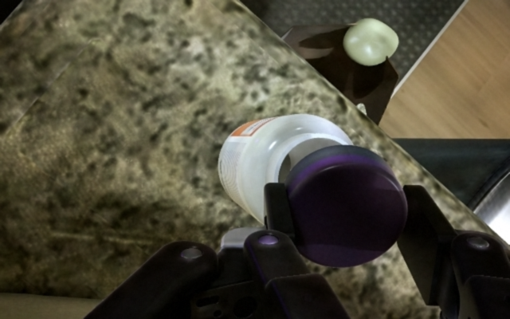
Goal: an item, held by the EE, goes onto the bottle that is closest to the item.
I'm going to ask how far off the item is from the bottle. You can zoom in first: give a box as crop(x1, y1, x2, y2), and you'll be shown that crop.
crop(230, 90, 440, 300)
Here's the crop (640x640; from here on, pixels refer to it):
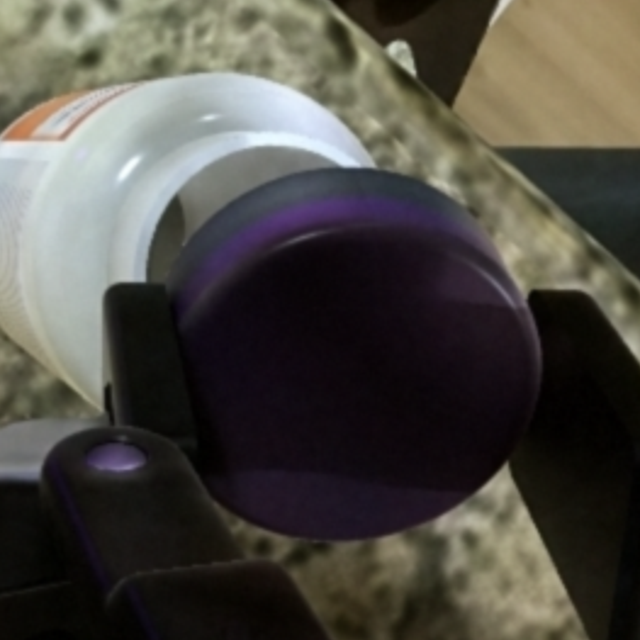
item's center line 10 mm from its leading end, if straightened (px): [364, 338]
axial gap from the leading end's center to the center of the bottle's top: 13.6 mm
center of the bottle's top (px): [273, 275]
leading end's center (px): [331, 327]
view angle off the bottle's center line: 19 degrees
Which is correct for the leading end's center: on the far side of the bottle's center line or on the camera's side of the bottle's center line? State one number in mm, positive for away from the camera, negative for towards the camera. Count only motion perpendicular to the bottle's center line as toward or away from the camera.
3.4
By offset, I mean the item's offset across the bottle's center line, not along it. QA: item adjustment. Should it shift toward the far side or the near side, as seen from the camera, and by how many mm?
Near side, 3.4 mm
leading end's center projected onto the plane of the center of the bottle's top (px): [290, 314]
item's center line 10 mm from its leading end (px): [347, 375]
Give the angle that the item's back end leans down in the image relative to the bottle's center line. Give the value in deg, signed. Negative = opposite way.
25
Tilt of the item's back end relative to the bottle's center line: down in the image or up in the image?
down
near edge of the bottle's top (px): [137, 235]
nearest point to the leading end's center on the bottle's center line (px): [312, 286]
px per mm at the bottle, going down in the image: 8.5
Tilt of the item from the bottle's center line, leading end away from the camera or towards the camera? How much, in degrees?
2 degrees away
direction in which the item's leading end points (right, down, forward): [-0.02, -0.44, 0.90]
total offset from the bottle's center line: 5.1 mm
